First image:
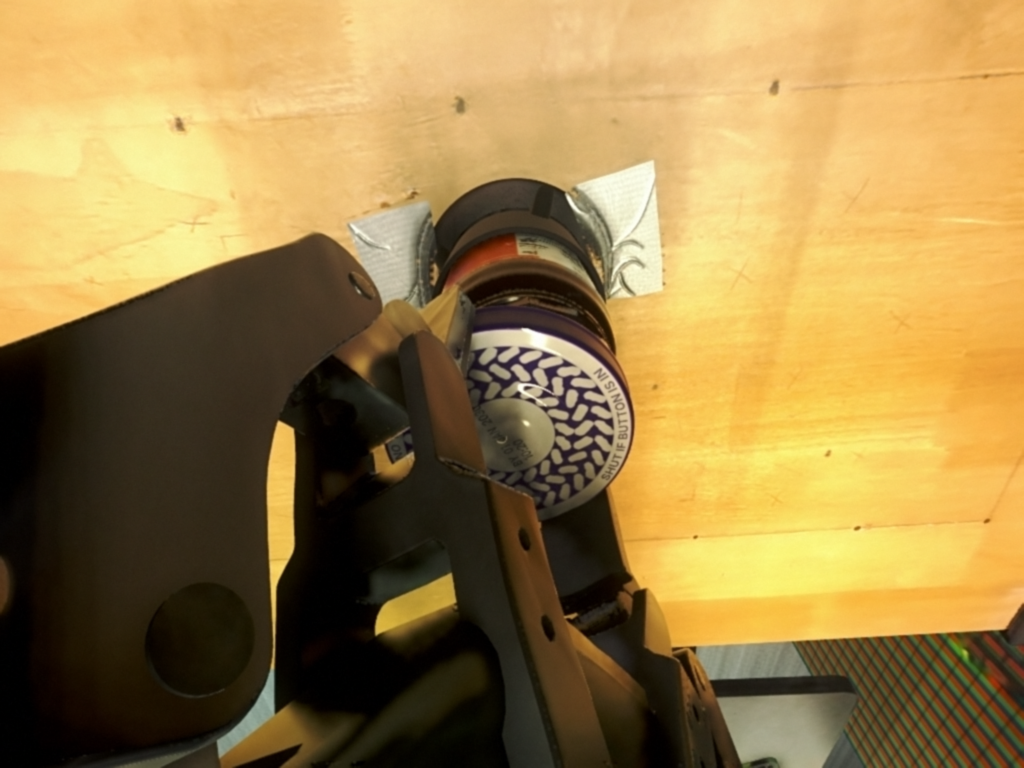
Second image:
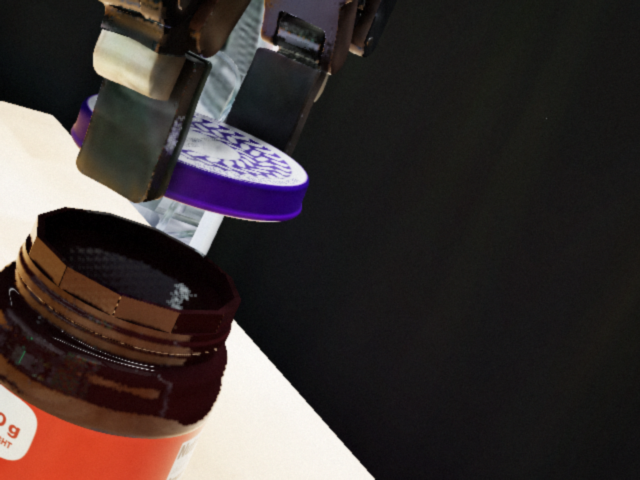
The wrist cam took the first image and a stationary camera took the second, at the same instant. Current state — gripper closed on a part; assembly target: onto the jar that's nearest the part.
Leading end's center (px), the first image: (508, 417)
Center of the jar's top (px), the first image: (526, 390)
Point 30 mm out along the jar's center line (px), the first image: (531, 444)
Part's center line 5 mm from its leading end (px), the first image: (508, 428)
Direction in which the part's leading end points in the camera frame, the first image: [0.00, -0.53, 0.85]
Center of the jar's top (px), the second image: (141, 258)
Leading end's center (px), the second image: (188, 169)
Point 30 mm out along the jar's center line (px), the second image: (183, 160)
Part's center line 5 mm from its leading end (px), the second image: (194, 153)
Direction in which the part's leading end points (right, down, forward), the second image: [-0.36, 0.89, 0.27]
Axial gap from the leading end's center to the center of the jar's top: 26.1 mm
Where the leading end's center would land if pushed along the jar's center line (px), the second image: (153, 252)
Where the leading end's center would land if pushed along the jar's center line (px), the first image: (507, 373)

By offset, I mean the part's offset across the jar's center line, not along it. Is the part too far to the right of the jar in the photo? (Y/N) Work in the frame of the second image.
Y

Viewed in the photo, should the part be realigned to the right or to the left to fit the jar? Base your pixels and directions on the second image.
Left

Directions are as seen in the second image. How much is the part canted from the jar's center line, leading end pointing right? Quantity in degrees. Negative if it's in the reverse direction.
4

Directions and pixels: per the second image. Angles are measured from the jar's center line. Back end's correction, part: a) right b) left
a

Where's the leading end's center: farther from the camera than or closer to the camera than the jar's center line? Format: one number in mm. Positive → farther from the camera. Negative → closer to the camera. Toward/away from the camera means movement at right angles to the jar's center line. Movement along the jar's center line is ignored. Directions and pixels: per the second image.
8.5

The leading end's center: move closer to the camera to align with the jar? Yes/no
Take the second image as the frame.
Yes

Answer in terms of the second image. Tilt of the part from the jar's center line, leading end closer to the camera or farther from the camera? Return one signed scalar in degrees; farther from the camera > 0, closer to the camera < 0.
1
